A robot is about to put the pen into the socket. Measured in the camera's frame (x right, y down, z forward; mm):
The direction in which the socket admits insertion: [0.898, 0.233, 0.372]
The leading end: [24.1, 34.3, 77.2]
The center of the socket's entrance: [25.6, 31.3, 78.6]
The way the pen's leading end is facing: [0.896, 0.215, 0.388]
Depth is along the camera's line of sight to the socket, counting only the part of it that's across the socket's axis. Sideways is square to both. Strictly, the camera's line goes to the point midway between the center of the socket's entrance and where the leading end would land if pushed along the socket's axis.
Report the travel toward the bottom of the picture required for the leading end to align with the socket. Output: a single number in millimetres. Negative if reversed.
-3

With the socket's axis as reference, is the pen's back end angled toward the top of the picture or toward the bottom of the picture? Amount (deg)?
1° down

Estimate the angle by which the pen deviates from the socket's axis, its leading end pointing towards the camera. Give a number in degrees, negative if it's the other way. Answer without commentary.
-1
